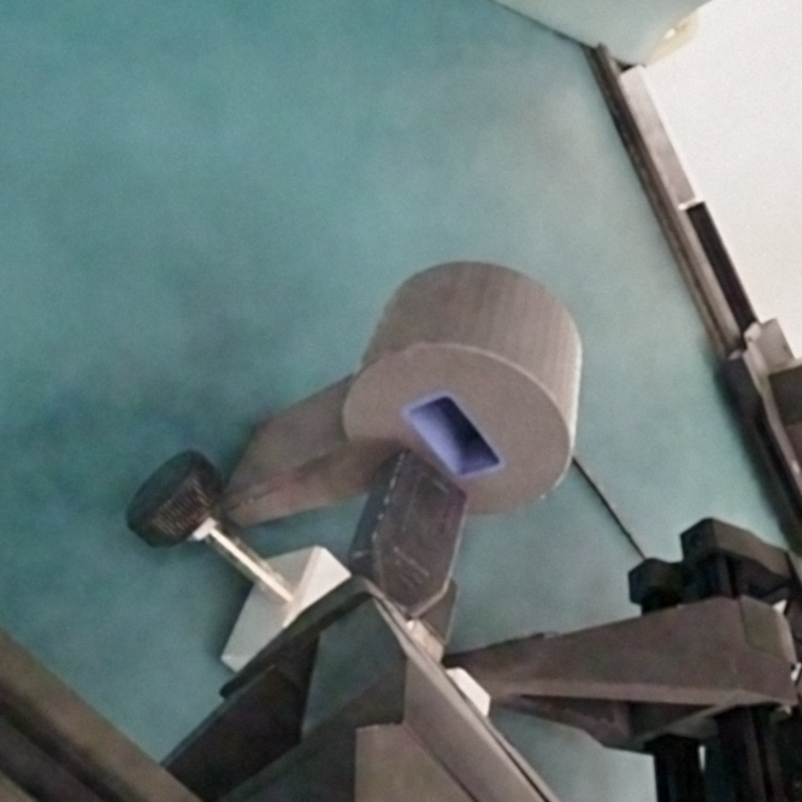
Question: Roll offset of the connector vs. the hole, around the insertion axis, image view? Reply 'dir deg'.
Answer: ccw 13
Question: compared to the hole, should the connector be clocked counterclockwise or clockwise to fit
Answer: clockwise
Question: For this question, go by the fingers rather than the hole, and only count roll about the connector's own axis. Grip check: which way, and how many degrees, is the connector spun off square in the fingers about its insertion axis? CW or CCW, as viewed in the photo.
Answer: CCW 7°
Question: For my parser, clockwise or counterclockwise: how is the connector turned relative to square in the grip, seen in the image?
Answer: counterclockwise
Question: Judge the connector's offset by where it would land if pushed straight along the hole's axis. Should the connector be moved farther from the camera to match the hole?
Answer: No
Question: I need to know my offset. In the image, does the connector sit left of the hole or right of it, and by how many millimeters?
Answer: Left of it, 3.3 mm
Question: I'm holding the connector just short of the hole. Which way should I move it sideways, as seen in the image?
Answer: Right.
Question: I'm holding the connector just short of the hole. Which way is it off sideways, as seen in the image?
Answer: Left.
